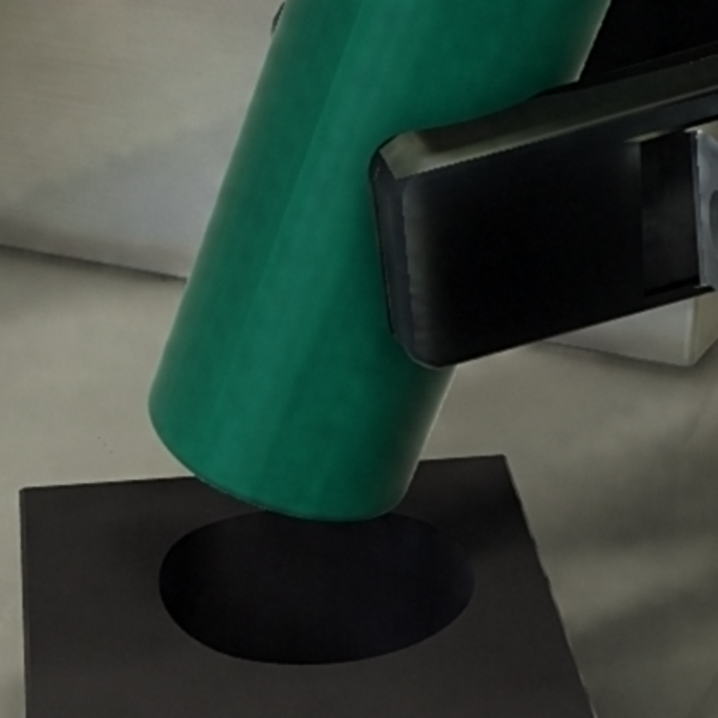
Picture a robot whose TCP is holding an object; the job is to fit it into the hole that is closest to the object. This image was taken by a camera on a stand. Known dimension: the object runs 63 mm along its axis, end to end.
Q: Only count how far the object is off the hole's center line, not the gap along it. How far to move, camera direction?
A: 2 mm away from the camera.
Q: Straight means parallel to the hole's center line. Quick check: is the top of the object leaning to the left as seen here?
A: No.
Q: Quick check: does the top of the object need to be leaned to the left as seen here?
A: Yes.
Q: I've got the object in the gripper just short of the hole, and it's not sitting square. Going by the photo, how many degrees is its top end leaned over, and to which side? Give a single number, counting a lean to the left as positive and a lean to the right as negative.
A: -20°
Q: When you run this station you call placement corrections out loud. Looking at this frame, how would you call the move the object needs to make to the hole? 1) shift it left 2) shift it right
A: 2
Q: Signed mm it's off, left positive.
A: 4 mm
